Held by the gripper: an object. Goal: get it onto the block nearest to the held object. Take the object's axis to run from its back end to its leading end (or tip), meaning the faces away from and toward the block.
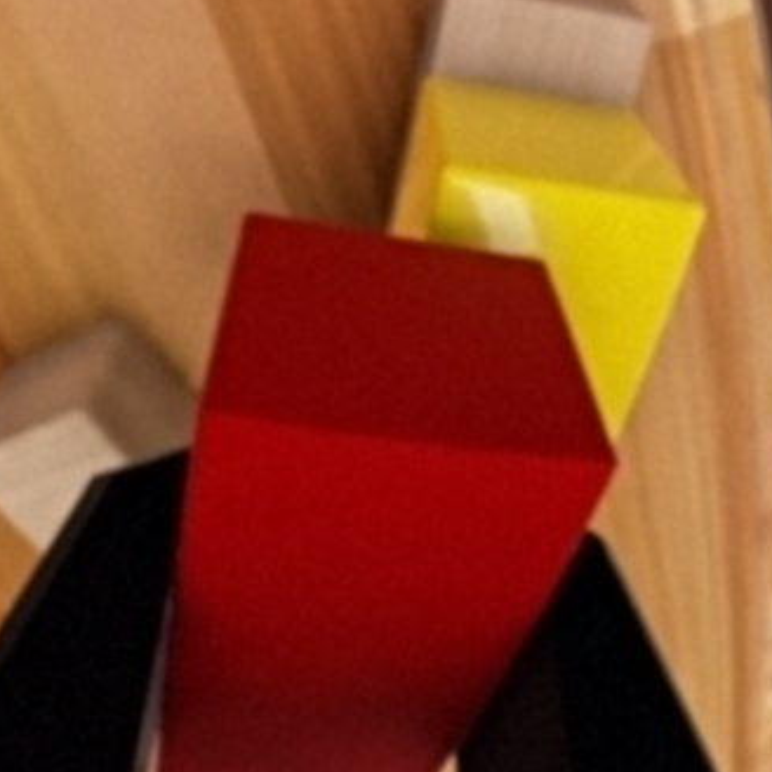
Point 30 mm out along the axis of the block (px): (543, 622)
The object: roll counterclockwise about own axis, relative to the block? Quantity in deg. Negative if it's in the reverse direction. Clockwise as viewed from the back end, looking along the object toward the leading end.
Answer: -1
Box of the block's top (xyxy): [337, 164, 713, 590]
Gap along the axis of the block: 7.9 mm
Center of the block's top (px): (507, 420)
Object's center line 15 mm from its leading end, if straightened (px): (334, 568)
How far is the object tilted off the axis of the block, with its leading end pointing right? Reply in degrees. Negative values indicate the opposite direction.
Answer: -1
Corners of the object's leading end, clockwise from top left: (241, 209), (550, 259), (406, 632), (184, 603)
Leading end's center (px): (339, 466)
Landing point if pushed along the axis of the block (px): (341, 421)
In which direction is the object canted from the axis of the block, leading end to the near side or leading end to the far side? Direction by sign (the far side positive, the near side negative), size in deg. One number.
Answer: -1
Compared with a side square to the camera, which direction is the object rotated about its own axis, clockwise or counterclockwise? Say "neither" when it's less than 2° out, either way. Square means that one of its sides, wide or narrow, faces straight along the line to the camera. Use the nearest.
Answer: Clockwise
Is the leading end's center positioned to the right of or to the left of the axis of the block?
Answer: Left
